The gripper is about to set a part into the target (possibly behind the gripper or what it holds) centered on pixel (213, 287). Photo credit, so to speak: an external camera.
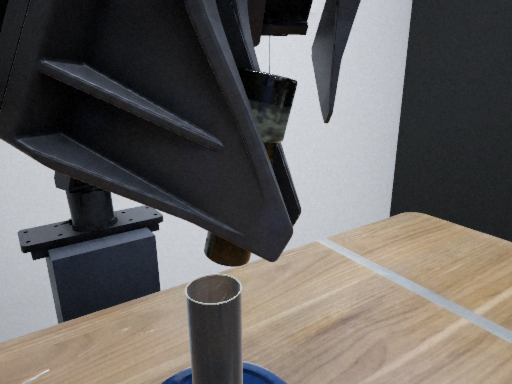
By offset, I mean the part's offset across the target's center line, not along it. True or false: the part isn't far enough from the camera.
False
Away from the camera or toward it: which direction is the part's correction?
Toward the camera.
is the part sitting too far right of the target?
yes
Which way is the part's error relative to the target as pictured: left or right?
Right
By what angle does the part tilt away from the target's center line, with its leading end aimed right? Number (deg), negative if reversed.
-13
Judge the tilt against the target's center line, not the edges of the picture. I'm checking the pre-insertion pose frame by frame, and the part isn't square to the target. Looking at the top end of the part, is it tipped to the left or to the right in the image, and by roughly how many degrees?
To the right, about 13°
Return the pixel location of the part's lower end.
(226, 255)
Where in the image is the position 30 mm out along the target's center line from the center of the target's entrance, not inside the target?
(209, 203)
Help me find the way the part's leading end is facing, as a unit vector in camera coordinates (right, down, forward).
[-0.22, 0.93, 0.29]
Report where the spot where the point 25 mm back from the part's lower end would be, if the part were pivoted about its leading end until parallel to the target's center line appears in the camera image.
(224, 184)
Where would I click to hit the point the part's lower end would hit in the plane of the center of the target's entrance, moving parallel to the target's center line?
(227, 279)
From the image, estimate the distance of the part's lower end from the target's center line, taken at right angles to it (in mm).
6.6
